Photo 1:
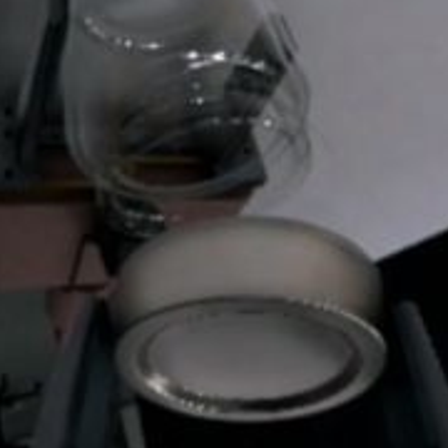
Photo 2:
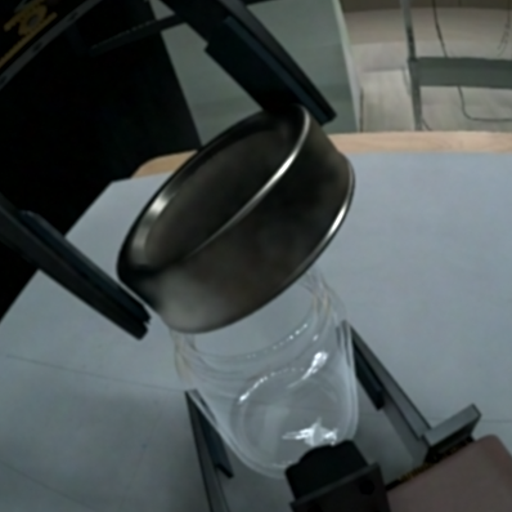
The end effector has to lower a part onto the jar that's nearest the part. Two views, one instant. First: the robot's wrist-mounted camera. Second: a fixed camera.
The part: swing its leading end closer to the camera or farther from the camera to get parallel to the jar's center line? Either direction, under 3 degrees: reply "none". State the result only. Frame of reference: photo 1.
closer
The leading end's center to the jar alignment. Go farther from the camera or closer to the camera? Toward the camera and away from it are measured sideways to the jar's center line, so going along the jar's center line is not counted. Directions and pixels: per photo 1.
closer
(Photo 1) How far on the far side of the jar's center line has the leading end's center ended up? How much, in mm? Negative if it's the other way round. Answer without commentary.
12
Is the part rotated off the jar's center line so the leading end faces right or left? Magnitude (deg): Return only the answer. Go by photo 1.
right, 13.3 degrees
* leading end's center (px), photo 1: x=249, y=306
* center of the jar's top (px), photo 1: x=208, y=189
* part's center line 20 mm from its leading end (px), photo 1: x=249, y=371
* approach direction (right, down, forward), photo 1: [-0.27, -0.89, 0.37]
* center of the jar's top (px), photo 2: x=242, y=294
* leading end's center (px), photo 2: x=246, y=230
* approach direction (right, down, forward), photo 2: [0.27, 0.66, 0.70]
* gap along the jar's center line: 32 mm
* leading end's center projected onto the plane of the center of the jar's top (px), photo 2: x=270, y=301
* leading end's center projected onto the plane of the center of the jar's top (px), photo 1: x=221, y=207
